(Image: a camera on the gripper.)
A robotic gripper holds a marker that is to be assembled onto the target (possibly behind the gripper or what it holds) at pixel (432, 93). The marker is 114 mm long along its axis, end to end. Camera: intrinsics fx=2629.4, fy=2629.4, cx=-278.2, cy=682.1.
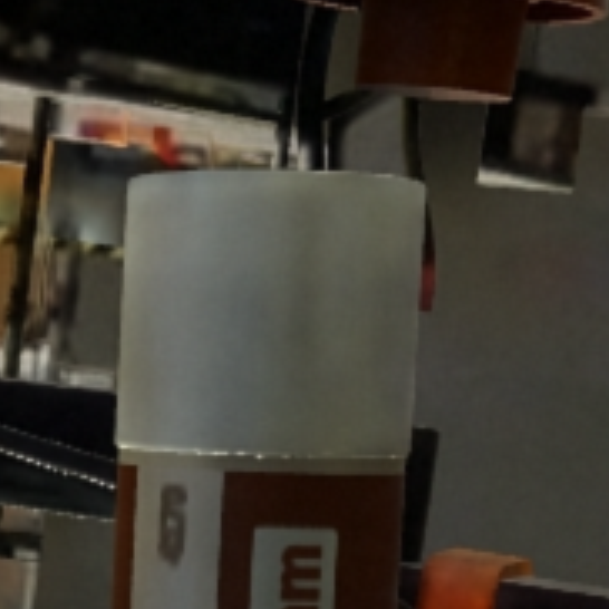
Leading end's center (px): (275, 180)
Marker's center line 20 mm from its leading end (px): (257, 508)
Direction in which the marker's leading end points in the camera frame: [0.03, -0.99, -0.12]
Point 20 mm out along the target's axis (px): (385, 426)
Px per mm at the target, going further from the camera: 1.3
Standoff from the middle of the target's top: 6 mm
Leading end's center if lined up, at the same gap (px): (418, 193)
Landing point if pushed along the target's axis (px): (288, 81)

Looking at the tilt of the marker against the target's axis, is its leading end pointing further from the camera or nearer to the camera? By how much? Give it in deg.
Further, 2.0 deg

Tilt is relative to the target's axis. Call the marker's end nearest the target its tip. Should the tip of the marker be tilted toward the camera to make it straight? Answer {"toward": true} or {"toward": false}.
{"toward": true}

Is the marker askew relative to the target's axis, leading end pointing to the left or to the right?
Left

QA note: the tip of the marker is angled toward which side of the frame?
Left

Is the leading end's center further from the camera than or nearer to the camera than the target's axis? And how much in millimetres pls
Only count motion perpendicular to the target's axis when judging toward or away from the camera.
Hard to tell from this view: somewhere between 8 mm nearer and 4 mm further. I'd look again from closer, or from another side.
